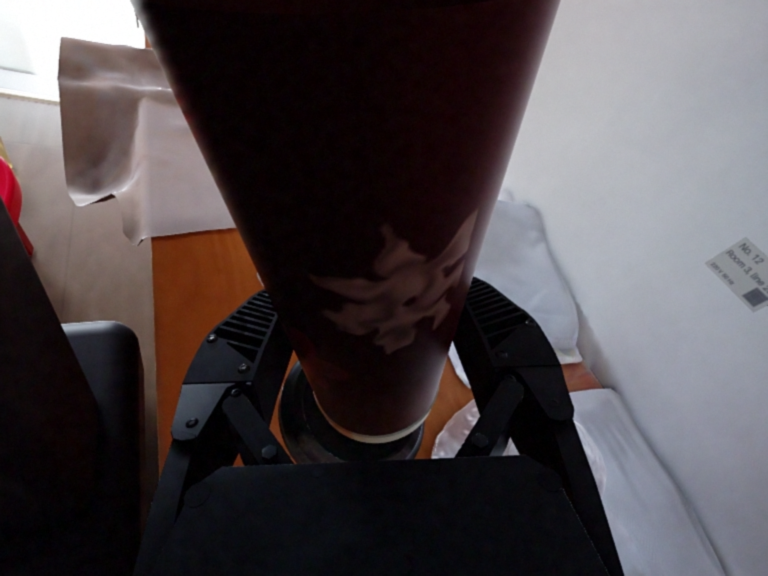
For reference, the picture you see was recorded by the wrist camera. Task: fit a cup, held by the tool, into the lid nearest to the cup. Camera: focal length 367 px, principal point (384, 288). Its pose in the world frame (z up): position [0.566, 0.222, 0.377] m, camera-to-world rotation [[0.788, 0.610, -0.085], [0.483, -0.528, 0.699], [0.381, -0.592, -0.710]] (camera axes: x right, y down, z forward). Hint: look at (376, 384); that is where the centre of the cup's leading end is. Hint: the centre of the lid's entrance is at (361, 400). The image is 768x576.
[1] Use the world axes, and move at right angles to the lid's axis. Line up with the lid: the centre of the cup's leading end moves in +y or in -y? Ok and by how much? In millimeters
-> 0 mm
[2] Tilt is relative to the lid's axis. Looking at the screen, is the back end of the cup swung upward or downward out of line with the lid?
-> upward
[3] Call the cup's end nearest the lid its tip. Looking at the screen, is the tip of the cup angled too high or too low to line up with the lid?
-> Too low
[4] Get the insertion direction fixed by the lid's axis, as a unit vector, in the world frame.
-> [0.00, 0.00, -1.00]
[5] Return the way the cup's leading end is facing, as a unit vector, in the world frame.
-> [0.37, 0.15, -0.92]
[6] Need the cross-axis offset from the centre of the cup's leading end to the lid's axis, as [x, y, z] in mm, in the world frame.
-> [0.0, 0.4, 0.0]
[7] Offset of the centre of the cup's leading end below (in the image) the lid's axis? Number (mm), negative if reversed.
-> 0
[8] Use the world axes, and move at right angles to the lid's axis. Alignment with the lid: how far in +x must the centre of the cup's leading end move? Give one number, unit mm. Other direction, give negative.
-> 0
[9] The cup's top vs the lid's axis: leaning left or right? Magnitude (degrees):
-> left, 23°
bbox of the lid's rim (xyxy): [302, 347, 415, 464]
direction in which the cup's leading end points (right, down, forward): [0.02, 0.69, 0.73]
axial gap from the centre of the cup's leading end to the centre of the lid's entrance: 24 mm
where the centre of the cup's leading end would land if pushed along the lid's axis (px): (361, 400)
